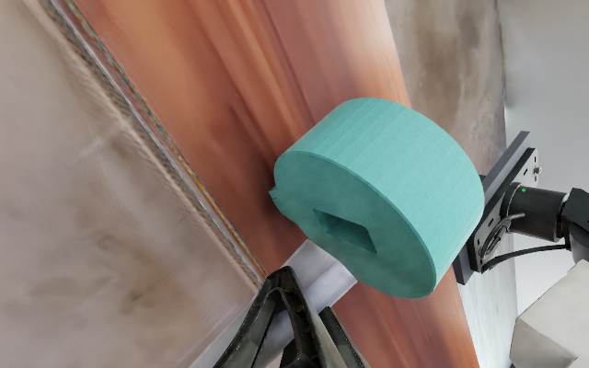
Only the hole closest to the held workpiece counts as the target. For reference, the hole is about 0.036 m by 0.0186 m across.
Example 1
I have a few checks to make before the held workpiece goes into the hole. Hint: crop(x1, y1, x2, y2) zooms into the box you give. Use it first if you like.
crop(260, 170, 420, 330)
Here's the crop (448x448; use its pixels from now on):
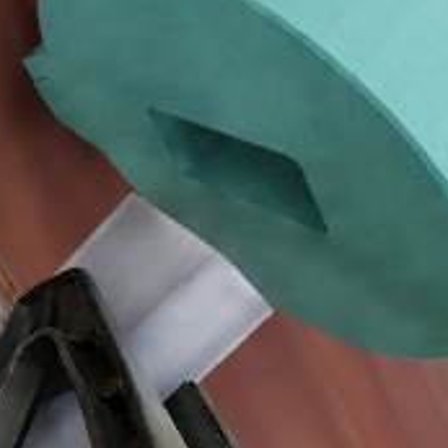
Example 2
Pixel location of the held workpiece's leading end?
(198, 247)
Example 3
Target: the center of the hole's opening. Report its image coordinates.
(232, 167)
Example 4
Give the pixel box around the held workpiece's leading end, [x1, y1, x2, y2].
[128, 188, 278, 314]
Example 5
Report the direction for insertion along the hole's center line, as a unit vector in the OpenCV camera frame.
[0.67, -0.63, 0.40]
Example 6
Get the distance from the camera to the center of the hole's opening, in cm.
16.9 cm
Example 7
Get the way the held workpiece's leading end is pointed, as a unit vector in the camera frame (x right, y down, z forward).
[0.69, -0.70, 0.18]
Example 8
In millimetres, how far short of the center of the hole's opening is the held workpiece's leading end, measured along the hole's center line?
12.0 mm
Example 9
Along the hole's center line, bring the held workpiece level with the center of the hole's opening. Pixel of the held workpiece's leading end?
(239, 200)
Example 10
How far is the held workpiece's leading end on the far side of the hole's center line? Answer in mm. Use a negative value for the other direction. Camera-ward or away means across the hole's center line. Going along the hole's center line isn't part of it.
9.3
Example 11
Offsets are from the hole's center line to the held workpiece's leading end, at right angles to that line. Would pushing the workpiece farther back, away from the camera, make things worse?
Yes
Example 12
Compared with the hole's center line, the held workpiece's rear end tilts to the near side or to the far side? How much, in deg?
13 degrees to the far side
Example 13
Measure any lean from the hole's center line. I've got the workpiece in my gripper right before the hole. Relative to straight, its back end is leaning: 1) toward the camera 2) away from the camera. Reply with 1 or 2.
2
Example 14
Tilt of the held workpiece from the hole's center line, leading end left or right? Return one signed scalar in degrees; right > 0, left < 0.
1
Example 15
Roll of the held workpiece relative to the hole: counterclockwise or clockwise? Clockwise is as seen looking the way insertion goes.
Counterclockwise
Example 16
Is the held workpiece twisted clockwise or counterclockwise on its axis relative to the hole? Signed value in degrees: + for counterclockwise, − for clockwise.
9
